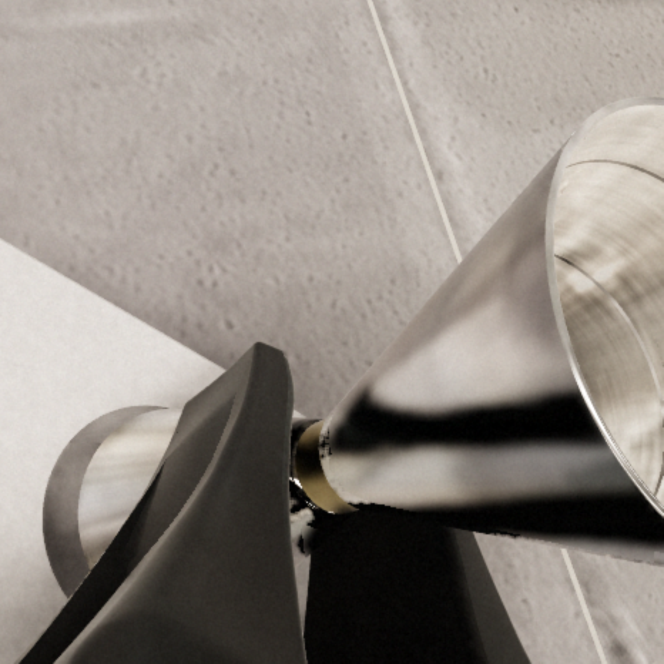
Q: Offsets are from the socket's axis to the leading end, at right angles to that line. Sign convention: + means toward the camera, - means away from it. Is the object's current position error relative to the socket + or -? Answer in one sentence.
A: The error is -.
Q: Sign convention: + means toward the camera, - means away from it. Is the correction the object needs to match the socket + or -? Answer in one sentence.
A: The correction is +.
